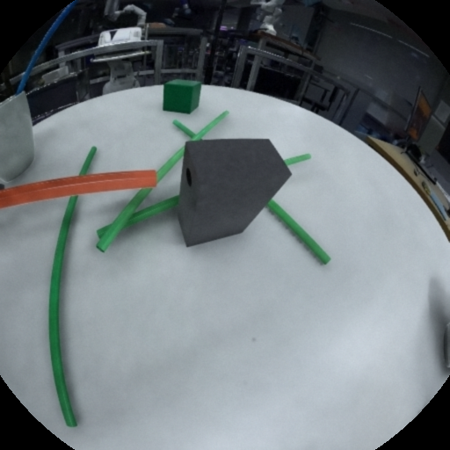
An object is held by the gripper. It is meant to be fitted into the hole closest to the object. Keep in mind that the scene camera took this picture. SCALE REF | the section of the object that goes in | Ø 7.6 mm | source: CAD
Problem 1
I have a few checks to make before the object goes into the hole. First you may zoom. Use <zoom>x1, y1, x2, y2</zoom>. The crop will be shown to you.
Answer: <zoom>80, 110, 210, 240</zoom>
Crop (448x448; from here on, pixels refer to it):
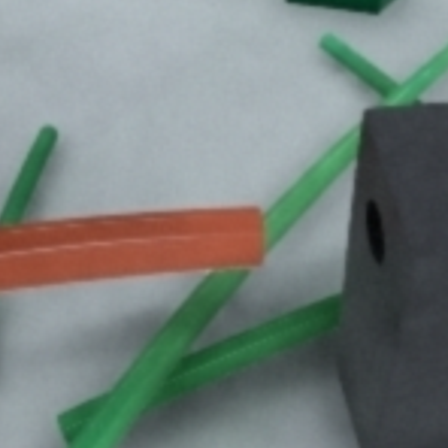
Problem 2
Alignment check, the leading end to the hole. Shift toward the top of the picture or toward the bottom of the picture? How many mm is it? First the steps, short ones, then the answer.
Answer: Leading end at [258, 236], hole at [374, 231]
Gap along the axis ≈ 14.3 mm
Pushed straight in, it lands at [368, 218]
Its miss has a component of 14.1 px toward the top of the picture
Scale that way ≈ 7.84 px/mm
Offset = 14.1 / 7.84 = 1.8 mm
Answer: Down, 1.8 mm
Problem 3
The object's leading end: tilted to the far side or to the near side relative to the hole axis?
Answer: Far side
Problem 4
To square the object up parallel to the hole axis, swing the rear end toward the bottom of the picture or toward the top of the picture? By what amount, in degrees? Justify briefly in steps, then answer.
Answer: Leading end at [258, 236]
30 mm back along its center line: [16, 258]
If it were straight, that would be at [29, 288]
The difference has a component of 30.8 px toward the top of the picture
At about 8.4 px/mm, that's 30.8 / 8.4 = 3.7 mm
Its rear end leans asin(3.7 / 30) = 7° that way, so its leading end points toward the bottom of the picture
Answer: Down, 7 deg
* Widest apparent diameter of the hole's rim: 67 px
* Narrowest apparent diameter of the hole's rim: 16 px
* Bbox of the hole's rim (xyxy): [366, 198, 384, 265]
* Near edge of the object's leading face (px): [265, 235]
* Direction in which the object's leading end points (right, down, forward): [0.83, -0.13, 0.54]
